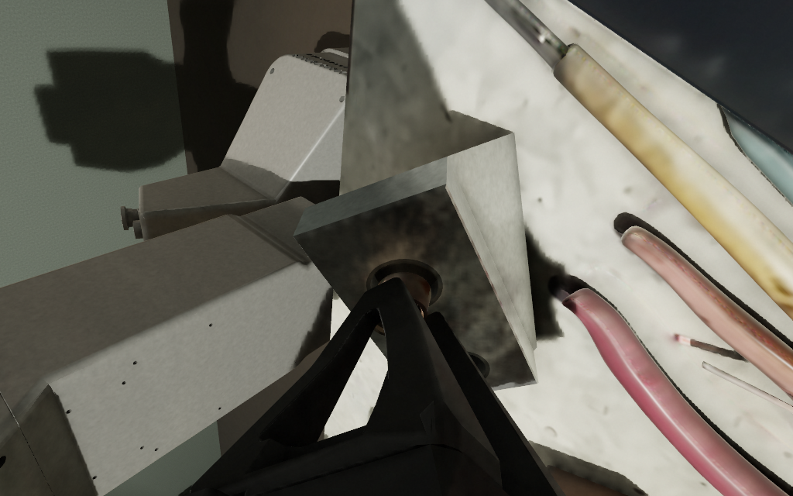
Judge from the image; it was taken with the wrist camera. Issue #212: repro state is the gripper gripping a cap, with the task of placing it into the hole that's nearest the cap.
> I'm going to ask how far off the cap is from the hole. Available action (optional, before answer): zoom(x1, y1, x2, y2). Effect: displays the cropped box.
zoom(340, 240, 470, 370)
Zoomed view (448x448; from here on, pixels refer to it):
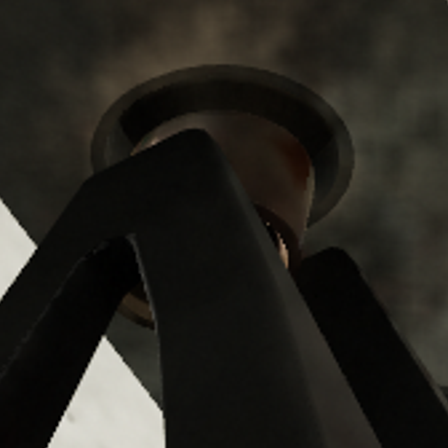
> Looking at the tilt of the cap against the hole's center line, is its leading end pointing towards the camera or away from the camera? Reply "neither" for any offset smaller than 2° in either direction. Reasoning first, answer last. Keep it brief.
Leading end at [219, 175]
10 mm back along its center line: [211, 248]
If it were straight, that would be at [210, 248]
The difference has a component of 0.6 px towards the camera
At about 6.73 px/mm, that's 0.6 / 6.73 = 0.1 mm
Its rear end leans asin(0.1 / 10) = 1° that way, so its leading end points away from the camera
=> neither
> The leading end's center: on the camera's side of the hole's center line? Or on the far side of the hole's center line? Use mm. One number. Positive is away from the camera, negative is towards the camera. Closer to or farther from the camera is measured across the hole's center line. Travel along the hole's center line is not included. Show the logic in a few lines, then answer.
Leading end at [219, 175], hole at [221, 160]
Gap along the axis ≈ 0.6 mm
Pushed straight in, it lands at [219, 171]
Its miss has a component of 10.5 px away from the camera
Scale that way ≈ 6.75 px/mm
Offset = 10.5 / 6.75 = 1.6 mm
=> 1.6
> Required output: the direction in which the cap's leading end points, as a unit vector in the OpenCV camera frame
[0.09, -0.64, 0.76]
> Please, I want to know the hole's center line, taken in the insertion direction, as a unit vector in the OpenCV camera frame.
[0.10, -0.65, 0.76]
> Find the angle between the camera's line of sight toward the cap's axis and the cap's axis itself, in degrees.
46
